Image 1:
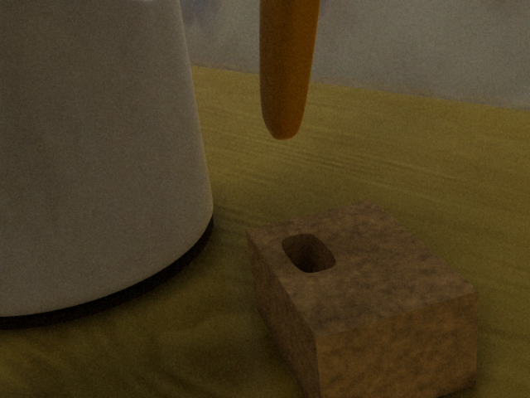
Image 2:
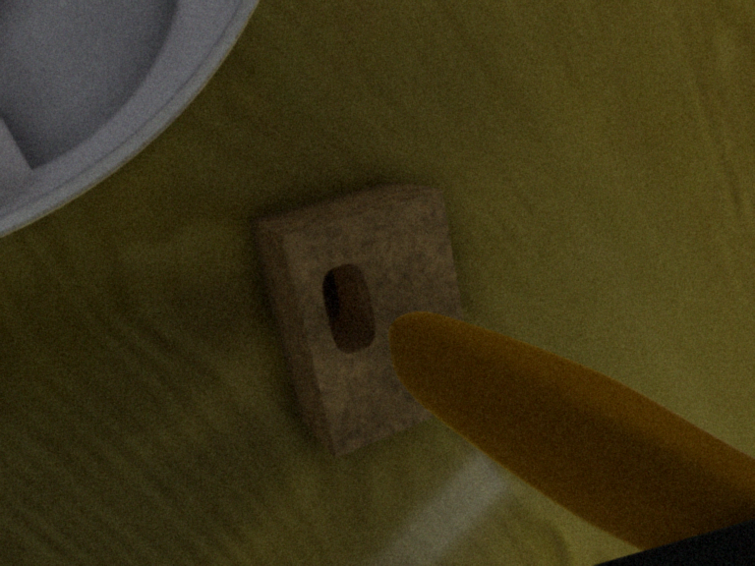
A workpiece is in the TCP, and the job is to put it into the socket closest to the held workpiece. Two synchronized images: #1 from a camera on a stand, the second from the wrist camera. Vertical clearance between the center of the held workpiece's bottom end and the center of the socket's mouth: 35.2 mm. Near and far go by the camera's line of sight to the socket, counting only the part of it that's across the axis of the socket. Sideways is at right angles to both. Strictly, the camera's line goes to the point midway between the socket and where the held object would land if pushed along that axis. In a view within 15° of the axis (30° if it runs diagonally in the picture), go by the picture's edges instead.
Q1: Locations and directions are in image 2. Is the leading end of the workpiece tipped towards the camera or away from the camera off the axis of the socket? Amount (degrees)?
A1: 10° towards

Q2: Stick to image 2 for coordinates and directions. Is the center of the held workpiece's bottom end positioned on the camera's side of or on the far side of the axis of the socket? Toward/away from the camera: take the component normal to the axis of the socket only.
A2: Camera's side

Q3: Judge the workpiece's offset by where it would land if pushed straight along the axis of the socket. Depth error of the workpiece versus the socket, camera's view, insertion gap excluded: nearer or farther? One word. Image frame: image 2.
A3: nearer
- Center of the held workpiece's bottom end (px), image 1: (279, 135)
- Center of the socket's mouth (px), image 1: (307, 252)
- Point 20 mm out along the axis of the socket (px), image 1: (301, 188)
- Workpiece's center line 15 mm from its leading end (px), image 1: (283, 80)
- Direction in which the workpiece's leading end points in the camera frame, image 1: [-0.05, 0.88, 0.47]
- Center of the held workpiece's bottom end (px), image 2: (397, 343)
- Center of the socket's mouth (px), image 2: (349, 309)
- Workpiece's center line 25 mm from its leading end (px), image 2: (484, 389)
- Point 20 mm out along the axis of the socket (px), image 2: (384, 330)
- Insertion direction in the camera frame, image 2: [-0.41, -0.19, 0.89]
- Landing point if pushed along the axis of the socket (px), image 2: (333, 303)
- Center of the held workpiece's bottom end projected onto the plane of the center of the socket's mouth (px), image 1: (292, 251)
